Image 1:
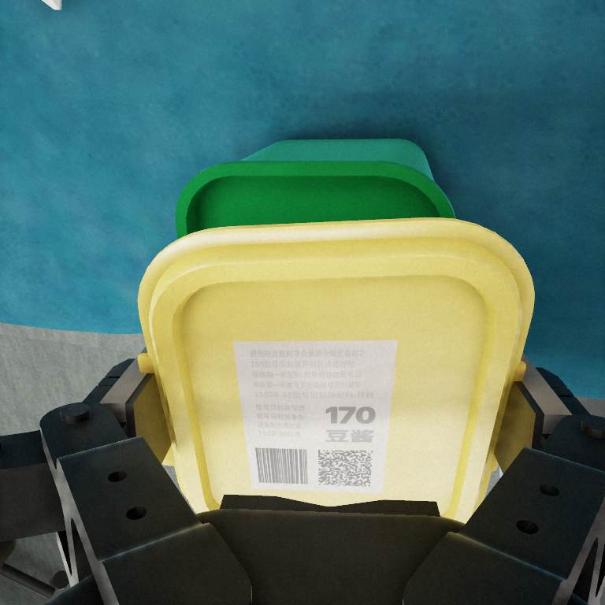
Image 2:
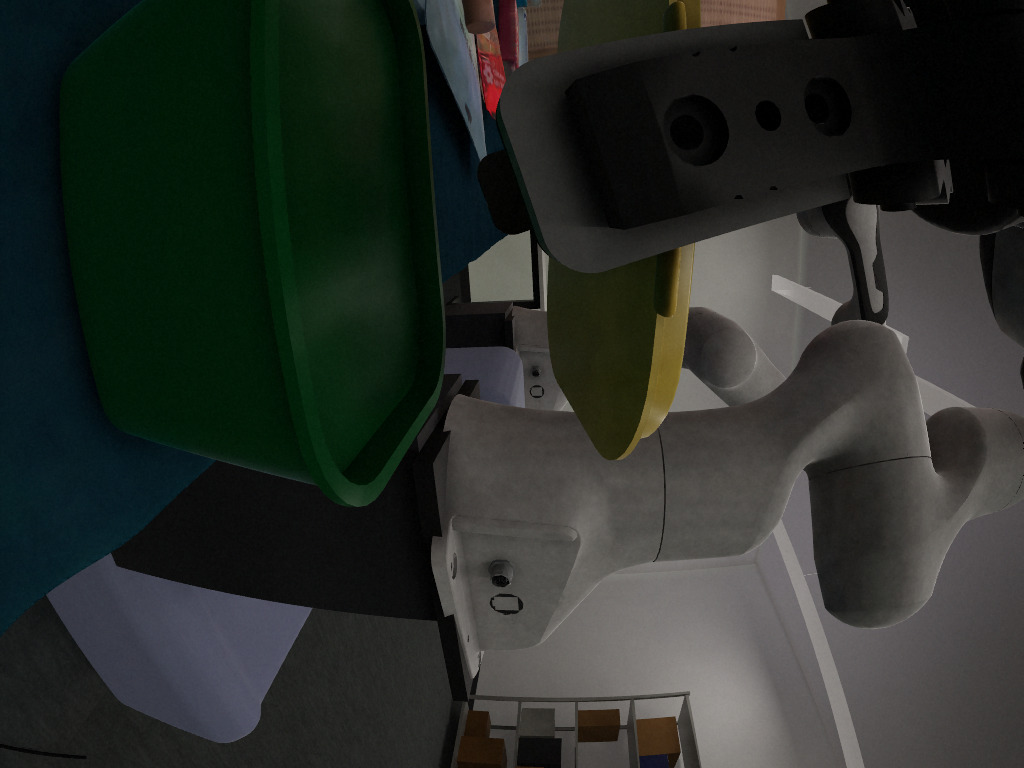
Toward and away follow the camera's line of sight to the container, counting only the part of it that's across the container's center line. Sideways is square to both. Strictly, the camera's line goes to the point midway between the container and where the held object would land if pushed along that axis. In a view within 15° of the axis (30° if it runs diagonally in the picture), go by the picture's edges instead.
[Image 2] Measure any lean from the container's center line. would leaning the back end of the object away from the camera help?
no

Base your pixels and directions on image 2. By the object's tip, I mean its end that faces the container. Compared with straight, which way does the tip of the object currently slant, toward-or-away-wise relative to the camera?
Toward the camera

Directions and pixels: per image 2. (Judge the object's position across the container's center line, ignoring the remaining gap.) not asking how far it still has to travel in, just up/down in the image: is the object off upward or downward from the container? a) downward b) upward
b

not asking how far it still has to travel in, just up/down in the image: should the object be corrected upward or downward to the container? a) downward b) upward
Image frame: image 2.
a

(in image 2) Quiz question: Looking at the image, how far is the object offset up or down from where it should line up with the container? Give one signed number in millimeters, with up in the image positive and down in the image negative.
+2.2 mm

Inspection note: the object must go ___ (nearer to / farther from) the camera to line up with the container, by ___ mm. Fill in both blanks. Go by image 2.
Nearer to, 11.8 mm

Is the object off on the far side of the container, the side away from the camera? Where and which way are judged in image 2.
Yes

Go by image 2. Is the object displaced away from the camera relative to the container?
Yes

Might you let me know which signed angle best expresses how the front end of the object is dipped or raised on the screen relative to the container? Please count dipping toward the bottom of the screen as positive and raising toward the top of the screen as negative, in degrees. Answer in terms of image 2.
-6°

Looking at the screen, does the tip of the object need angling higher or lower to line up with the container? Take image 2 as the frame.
Lower

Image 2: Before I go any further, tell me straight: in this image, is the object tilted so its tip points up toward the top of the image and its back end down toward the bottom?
Yes
